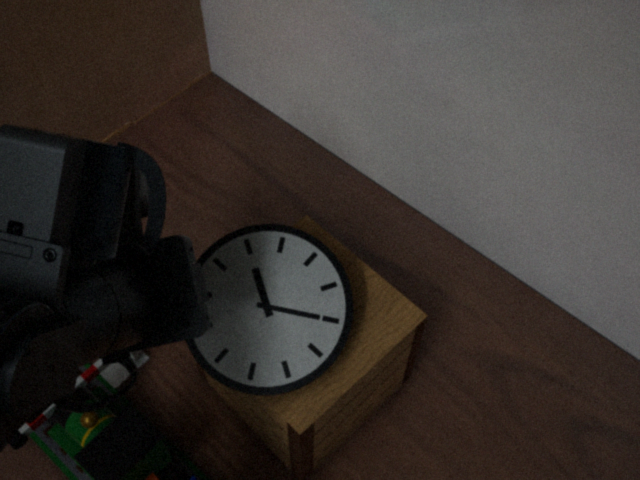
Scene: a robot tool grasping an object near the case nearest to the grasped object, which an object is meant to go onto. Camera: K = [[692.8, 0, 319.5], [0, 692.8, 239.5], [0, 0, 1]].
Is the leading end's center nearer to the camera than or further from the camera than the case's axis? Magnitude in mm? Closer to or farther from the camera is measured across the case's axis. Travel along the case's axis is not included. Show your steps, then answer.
Leading end at (267, 308), case at (303, 313)
Gap along the axis ≈ 23.2 mm
Pushed straight on, it lands at (269, 322)
Its miss has a component of 6.9 px nearer to the camera
Scale that way ≈ 1.08 px/mm
Offset = 6.9 / 1.08 = 6.4 mm
So: 6.4 mm nearer
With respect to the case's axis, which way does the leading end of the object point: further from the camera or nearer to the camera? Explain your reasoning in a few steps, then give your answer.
Leading end at (267, 308)
10 mm back along its center line: (266, 305)
If it were straight, that would be at (266, 301)
The difference has a component of 3.7 px nearer to the camera
At about 1.12 px/mm, that's 3.7 / 1.12 = 3.3 mm
Its tail end leans asin(3.3 / 10) = 19° that way, so its leading end points further from the camera
So: further
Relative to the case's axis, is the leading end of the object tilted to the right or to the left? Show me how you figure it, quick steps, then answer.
Leading end at (267, 308)
10 mm back along its center line: (266, 305)
If it were straight, that would be at (266, 301)
The difference has a component of 0.7 px to the left
At about 1.3 px/mm, that's 0.7 / 1.3 = 0.5 mm
Its tail end leans asin(0.5 / 10) = 3° that way, so its leading end points to the right
So: right
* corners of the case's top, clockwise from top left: (178, 311), (306, 214), (428, 315), (300, 435)
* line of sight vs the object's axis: 11 degrees
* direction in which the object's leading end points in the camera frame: [0.01, 0.27, 0.96]
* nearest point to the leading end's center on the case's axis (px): (303, 298)
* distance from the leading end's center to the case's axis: 29.4 mm
